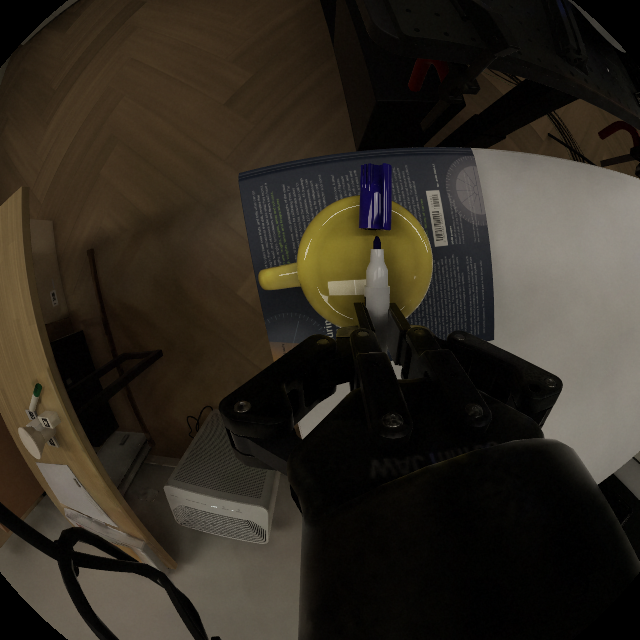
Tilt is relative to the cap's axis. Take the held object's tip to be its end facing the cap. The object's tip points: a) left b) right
a
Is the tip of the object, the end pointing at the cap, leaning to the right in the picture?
No
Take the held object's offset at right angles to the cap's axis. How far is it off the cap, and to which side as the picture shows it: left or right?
2.9 mm to the right
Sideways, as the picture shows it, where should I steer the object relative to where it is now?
Further left
